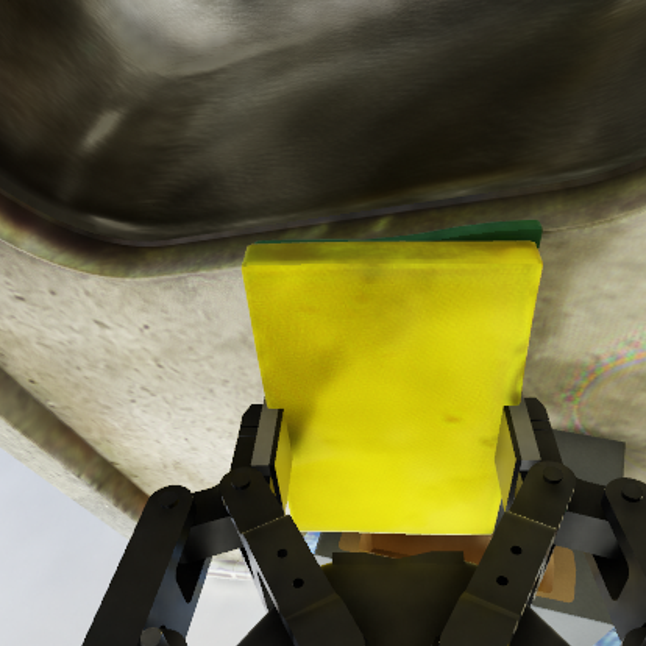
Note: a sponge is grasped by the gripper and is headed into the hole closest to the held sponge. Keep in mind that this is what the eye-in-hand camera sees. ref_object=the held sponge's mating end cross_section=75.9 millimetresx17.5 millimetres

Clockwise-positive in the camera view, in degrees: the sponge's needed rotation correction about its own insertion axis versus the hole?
13°

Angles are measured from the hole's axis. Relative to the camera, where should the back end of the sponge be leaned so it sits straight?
Toward the camera

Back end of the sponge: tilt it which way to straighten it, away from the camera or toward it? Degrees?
Toward the camera, 13°

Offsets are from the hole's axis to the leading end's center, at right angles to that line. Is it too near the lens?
No

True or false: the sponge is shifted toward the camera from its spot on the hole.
False

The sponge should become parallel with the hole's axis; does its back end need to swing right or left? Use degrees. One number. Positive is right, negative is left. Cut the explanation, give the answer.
1
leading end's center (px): x=391, y=519
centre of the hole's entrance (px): x=455, y=551
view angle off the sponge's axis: 39 degrees
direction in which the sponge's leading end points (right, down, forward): [0.05, 0.68, 0.73]
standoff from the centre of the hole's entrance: 16.7 mm
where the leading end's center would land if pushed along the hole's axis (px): x=391, y=537
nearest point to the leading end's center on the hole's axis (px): x=459, y=533
